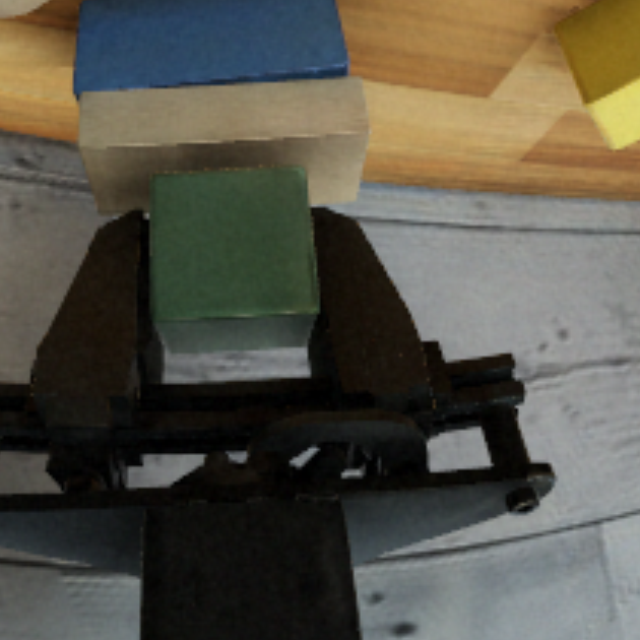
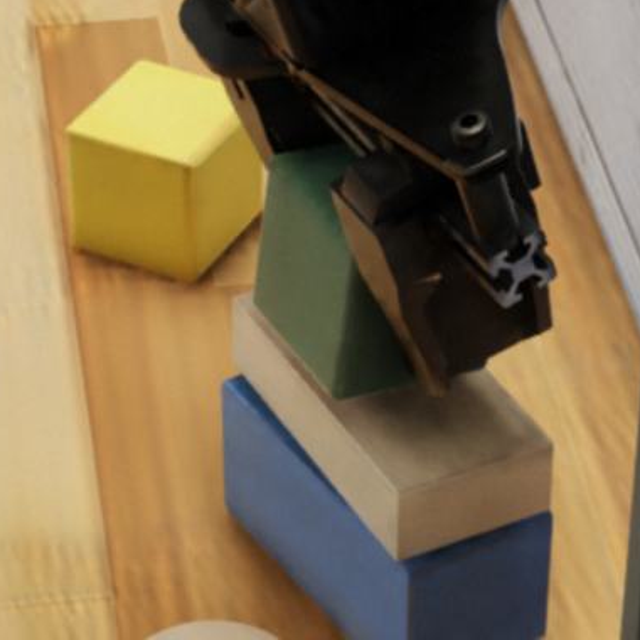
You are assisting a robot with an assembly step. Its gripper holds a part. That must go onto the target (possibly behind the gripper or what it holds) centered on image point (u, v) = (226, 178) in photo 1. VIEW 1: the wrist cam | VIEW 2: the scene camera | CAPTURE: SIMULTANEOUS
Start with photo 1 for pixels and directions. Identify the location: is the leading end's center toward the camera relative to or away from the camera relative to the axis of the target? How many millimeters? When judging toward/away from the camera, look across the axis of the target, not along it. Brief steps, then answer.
Photo 1: leading end at [229, 196], target at [226, 178]
Photo 2: leading end at [367, 338], target at [388, 365]
Let g be the gap along the axis, d the offset away from photo 1's camera, and s the offset to the right in photo 1
s ≈ 0.3 mm
In photo 1 it looks 3.8 mm out along the axis: 0.85 g + 0.52 d = 3.8
In photo 2 it looks -3.5 mm across the axis (right is positive): 0.87 d - 0.5 s = -3.5
Solving: g = 6.8 mm, d = -3.9 mm
Answer: toward, 3.9 mm
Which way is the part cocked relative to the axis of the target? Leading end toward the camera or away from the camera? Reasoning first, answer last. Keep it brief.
Leading end at [229, 196]
30 mm back along its center line: [236, 335]
If it were straight, that would be at [237, 330]
The difference has a component of 6.1 px away from the camera
At about 1.8 px/mm, that's 6.1 / 1.8 = 3.4 mm
Its back end leans asin(3.4 / 30) = 7° that way, so its leading end points toward the camera
Answer: toward
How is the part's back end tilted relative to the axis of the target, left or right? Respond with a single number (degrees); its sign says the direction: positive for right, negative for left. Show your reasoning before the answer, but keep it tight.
Leading end at [229, 196]
30 mm back along its center line: [236, 335]
If it were straight, that would be at [237, 330]
The difference has a component of 1.3 px left
At about 5.27 px/mm, that's 1.3 / 5.27 = 0.2 mm
Its back end leans asin(0.2 / 30) = 0° that way
Answer: 0
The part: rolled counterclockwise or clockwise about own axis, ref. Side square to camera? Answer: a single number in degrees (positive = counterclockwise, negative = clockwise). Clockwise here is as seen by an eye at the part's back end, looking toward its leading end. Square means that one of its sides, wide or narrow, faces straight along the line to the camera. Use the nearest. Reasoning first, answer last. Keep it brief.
Across its leading end, its midline runs from [156, 200] to [302, 192]
Square to the camera, that would run from [156, 200] to [302, 192]
So it's rolled about 0°
Answer: 0
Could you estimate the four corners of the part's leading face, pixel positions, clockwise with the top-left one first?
[148, 169], [306, 161], [298, 218], [162, 226]
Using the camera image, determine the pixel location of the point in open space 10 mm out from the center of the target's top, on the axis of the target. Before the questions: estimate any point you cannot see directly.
[228, 219]
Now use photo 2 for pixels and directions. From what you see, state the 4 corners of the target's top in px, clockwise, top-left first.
[230, 294], [378, 250], [556, 441], [398, 494]
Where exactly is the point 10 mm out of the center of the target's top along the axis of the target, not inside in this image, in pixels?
[389, 318]
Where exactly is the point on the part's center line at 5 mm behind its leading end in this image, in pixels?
[371, 314]
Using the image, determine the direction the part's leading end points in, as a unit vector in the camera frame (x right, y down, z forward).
[-0.11, 0.83, 0.55]
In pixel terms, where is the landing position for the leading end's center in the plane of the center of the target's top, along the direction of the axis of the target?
[367, 371]
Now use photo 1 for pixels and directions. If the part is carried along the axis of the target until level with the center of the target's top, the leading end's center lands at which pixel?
[227, 169]
